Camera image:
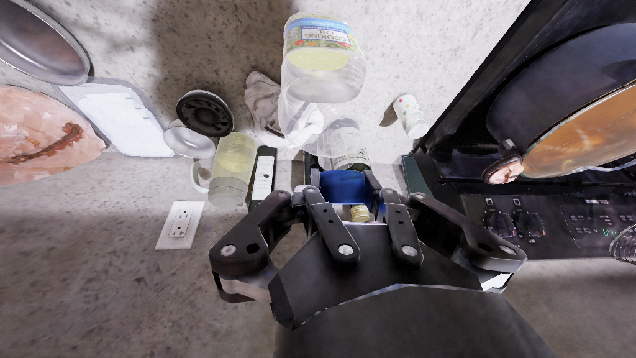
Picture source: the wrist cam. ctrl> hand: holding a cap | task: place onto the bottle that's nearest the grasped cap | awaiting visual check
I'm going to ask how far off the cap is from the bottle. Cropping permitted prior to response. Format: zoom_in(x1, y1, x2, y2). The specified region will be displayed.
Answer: zoom_in(310, 130, 410, 230)
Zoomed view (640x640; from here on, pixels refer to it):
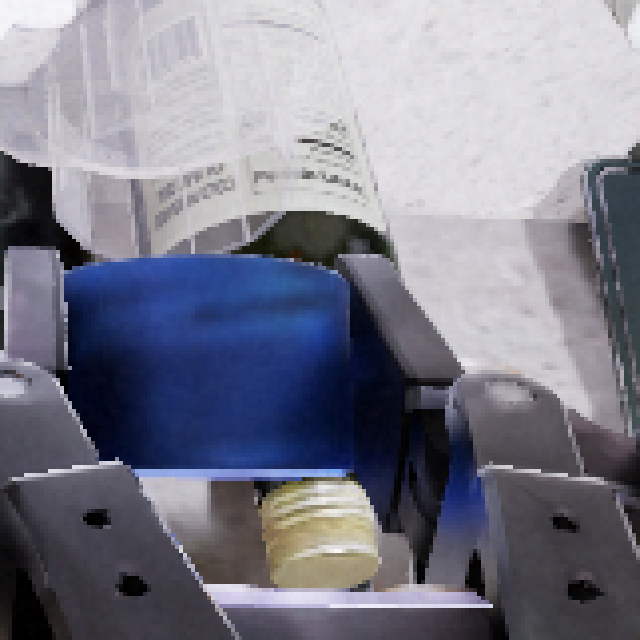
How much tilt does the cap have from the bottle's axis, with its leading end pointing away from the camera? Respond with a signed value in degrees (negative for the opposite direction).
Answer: -24
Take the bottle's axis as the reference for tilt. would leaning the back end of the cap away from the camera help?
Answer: no
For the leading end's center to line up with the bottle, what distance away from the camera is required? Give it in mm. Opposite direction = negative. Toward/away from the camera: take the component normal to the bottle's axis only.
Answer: -0.6
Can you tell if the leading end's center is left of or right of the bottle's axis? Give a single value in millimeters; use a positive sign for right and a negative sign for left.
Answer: 0.4
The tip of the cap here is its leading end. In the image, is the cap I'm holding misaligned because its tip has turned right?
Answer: Yes
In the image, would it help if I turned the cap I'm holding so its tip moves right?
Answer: No
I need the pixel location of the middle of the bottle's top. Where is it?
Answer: (176, 192)
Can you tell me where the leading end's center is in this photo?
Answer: (193, 284)
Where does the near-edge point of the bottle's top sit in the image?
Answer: (163, 107)
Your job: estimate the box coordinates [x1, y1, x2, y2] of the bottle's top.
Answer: [53, 106, 298, 265]
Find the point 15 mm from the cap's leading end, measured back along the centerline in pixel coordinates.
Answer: (194, 391)
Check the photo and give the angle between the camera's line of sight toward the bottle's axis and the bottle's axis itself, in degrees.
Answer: 51°
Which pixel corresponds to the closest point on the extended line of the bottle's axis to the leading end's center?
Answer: (189, 282)
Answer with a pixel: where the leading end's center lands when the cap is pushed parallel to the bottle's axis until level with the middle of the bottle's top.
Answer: (179, 194)
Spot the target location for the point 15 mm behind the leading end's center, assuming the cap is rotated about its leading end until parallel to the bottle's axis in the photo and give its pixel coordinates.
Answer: (207, 376)
